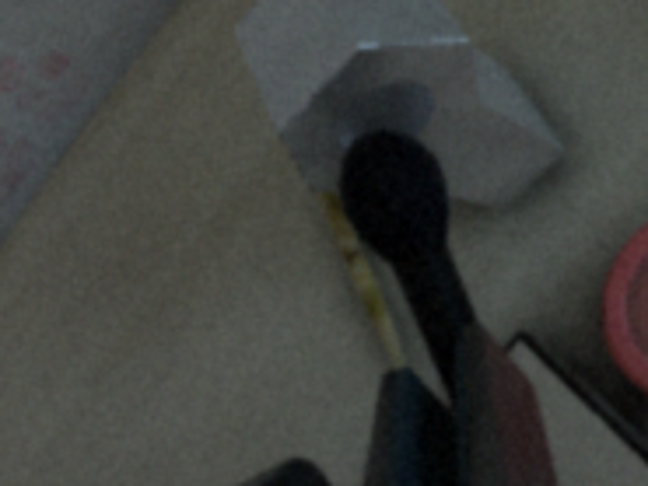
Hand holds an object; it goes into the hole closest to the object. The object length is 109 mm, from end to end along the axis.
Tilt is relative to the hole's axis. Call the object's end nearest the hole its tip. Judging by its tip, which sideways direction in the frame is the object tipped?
Right
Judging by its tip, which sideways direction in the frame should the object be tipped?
Left
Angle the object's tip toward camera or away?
away
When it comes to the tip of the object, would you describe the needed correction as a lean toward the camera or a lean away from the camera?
Away
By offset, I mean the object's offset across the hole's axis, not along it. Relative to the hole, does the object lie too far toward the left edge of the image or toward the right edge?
It lies too far toward the left edge.
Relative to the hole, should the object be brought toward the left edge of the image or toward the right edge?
It should be brought toward the right edge.
